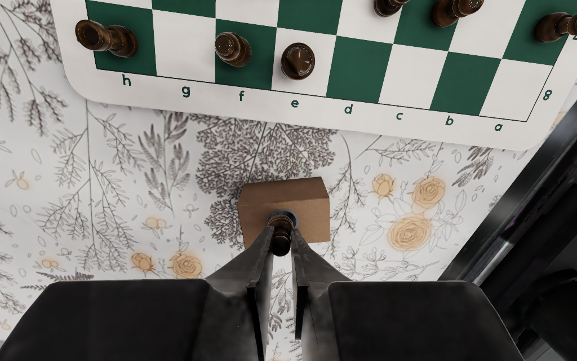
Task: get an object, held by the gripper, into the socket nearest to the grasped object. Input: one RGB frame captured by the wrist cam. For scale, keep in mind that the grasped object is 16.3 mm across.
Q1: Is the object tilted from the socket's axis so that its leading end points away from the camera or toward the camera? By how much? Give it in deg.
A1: Away, 7°
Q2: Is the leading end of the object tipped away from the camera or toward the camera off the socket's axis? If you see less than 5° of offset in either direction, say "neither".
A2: Away
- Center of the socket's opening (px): (283, 222)
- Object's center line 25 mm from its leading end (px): (280, 247)
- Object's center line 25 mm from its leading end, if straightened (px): (280, 252)
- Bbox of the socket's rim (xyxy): [270, 210, 296, 232]
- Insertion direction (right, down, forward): [-0.03, -0.40, 0.92]
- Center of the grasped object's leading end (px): (280, 226)
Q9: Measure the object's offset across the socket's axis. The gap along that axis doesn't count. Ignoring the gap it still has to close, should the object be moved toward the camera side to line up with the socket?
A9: No
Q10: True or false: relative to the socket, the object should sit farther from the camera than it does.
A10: True
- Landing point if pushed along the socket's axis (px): (280, 217)
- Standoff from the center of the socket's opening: 10.5 mm
